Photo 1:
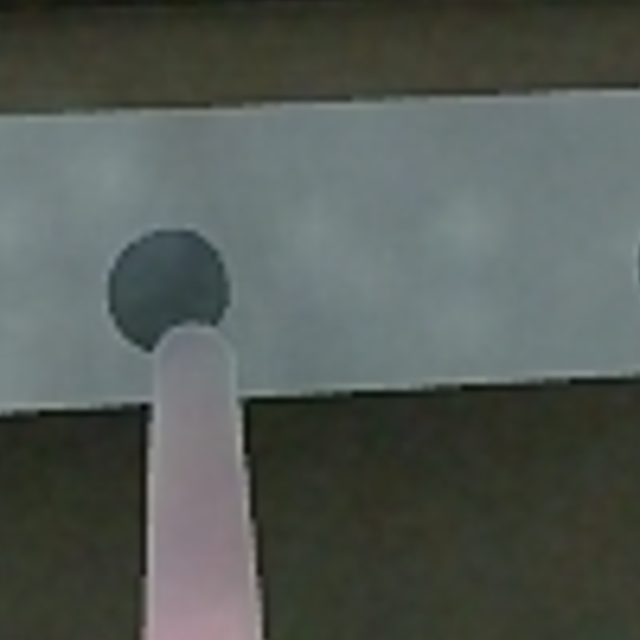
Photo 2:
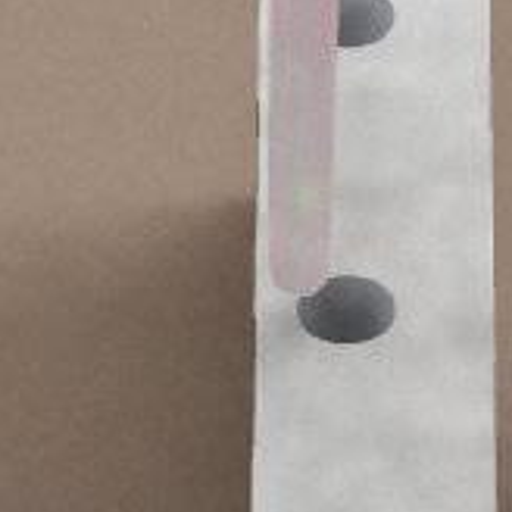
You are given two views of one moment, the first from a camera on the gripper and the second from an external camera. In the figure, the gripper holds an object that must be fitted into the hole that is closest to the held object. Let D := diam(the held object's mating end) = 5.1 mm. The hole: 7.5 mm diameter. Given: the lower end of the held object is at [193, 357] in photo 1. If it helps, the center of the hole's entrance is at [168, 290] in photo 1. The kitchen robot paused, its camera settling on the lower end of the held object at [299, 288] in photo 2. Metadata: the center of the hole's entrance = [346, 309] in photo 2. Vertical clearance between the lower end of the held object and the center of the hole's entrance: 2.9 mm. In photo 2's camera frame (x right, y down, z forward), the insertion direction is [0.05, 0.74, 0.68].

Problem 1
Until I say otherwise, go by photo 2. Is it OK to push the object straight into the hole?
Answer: Not yet. Tilt the object's back end 14° toward the viewer, pivoting on its leading end. Shift the object 4 mm to the right. Then push it straight in.
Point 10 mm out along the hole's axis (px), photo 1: [210, 321]
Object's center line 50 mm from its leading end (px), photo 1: [200, 533]
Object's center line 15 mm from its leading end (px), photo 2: [302, 112]
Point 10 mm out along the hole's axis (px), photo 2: [345, 212]
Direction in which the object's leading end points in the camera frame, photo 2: [0.02, 0.88, 0.48]
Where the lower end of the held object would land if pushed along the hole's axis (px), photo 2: [299, 316]
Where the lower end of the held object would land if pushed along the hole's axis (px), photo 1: [181, 348]
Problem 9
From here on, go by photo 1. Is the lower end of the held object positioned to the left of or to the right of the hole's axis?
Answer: Right
